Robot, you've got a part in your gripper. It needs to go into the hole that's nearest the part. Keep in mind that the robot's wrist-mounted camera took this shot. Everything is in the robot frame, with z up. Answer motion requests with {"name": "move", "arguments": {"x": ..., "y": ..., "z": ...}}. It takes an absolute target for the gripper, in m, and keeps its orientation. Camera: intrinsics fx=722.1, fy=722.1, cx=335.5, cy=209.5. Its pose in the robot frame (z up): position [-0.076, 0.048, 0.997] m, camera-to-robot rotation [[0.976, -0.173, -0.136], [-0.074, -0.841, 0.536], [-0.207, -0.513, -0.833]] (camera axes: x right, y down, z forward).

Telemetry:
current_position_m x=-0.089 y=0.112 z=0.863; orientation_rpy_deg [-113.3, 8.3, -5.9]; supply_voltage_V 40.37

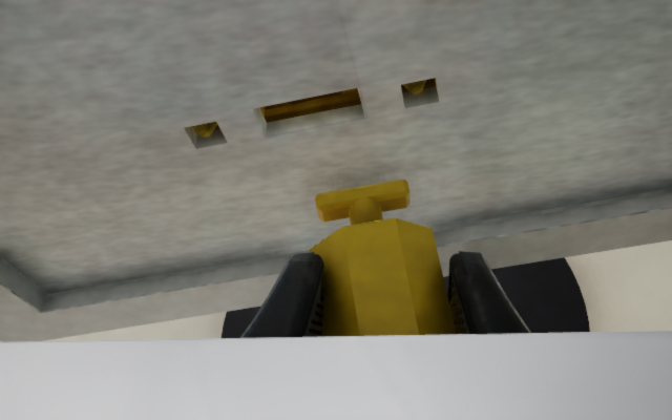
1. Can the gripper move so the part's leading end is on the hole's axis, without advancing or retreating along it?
{"name": "move", "arguments": {"x": -0.096, "y": 0.113, "z": 0.878}}
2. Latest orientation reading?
[-113.3, 8.3, -5.9]
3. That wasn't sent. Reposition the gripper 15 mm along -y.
{"name": "move", "arguments": {"x": -0.089, "y": 0.097, "z": 0.863}}
